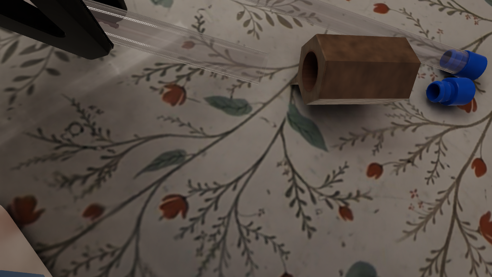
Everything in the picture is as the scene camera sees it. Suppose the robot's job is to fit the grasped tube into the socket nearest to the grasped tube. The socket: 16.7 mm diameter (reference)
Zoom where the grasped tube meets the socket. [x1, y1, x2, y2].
[140, 0, 350, 210]
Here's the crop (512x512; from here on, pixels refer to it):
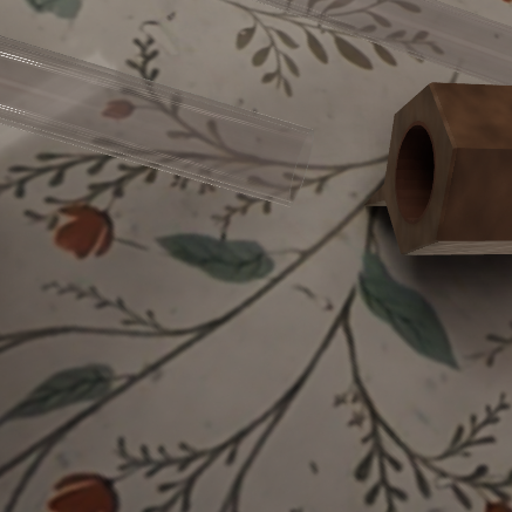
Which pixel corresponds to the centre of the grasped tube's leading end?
[300, 168]
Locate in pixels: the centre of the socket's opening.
[414, 173]
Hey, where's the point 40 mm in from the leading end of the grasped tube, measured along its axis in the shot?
[65, 99]
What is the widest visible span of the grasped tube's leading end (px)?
81 px
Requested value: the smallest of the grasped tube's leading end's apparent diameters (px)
12 px
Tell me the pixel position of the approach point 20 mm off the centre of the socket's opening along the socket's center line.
[306, 171]
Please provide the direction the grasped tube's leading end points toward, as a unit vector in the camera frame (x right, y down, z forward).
[0.96, 0.24, 0.16]
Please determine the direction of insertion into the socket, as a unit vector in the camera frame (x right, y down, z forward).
[0.98, -0.03, 0.20]
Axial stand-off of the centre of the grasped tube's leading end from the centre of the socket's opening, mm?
22.0 mm
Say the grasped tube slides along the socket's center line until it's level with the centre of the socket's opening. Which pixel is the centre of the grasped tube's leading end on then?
[422, 170]
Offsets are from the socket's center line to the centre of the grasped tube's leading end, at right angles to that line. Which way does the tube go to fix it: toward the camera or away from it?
Away from the camera, 3.4 mm.
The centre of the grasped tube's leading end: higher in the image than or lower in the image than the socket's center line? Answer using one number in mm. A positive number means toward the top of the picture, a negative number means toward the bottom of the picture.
0.5
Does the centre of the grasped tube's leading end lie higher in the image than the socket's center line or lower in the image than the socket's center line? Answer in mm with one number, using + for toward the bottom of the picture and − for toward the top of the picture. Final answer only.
-0.5
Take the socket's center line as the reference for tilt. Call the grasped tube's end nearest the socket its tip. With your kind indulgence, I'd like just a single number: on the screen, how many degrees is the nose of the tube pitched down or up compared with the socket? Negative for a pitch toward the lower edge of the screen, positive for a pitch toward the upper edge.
-15°
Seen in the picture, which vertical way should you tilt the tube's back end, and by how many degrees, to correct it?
Down, 15°
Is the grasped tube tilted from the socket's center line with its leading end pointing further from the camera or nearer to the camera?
nearer
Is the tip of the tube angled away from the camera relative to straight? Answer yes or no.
no
